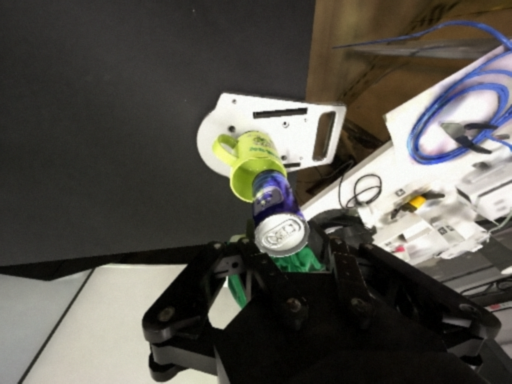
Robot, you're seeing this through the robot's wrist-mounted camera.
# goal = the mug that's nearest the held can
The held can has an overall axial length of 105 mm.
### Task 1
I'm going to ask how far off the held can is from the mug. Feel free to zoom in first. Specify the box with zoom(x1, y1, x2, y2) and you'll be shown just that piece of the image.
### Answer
zoom(170, 130, 320, 280)
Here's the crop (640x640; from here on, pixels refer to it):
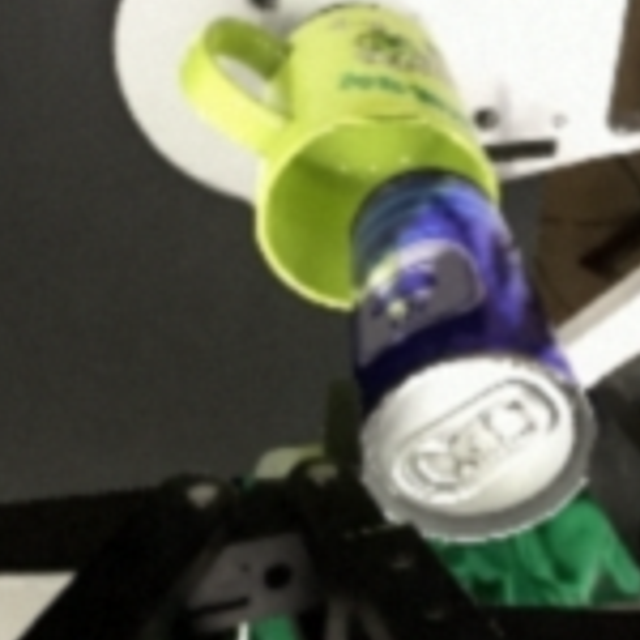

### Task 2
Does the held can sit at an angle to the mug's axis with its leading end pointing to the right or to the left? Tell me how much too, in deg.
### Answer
0°

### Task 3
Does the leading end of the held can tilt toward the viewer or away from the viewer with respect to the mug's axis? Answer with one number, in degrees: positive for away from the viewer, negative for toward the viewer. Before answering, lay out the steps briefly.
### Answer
Leading end at (425, 239)
50 mm back along its center line: (444, 318)
If it were straight, that would be at (450, 346)
The difference has a component of 25.5 px toward the viewer
At about 2.44 px/mm, that's 25.5 / 2.44 = 10.5 mm
Its tail end leans asin(10.5 / 50) = 12° that way, so its leading end points away from the viewer
So: +12
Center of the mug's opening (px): (378, 223)
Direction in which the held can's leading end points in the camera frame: [-0.03, -0.47, 0.88]
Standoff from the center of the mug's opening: 11.7 mm
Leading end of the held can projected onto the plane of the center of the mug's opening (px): (421, 218)
